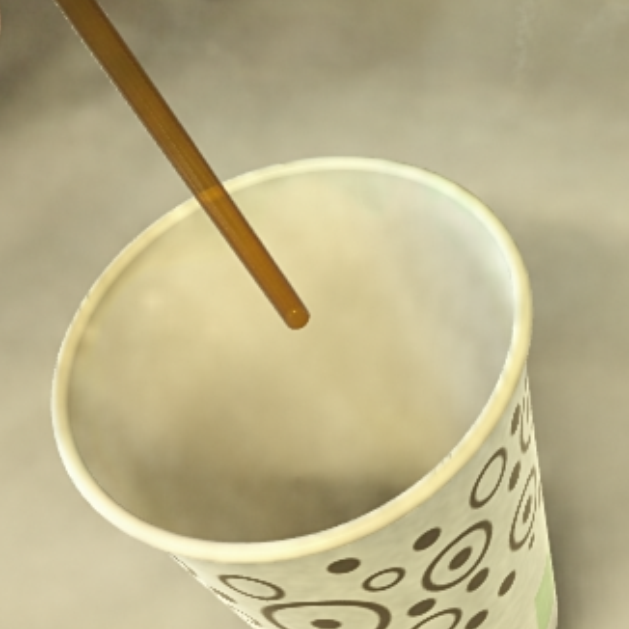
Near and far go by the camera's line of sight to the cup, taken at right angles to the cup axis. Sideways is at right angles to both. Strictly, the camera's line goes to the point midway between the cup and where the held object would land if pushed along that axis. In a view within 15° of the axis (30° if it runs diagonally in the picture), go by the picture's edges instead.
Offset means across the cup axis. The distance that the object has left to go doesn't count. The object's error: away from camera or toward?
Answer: Toward the camera.

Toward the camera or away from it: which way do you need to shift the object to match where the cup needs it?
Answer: Away

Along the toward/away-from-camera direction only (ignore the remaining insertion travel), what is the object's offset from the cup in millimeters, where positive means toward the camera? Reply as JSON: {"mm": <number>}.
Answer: {"mm": 3}

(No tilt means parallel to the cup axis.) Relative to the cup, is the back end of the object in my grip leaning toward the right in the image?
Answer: No

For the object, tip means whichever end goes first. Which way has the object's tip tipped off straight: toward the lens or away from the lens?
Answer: Away from the lens, by 5°.

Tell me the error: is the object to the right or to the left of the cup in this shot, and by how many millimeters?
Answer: To the right, 3 millimeters

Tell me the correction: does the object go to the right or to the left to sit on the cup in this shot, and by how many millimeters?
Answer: To the left, 3 millimeters
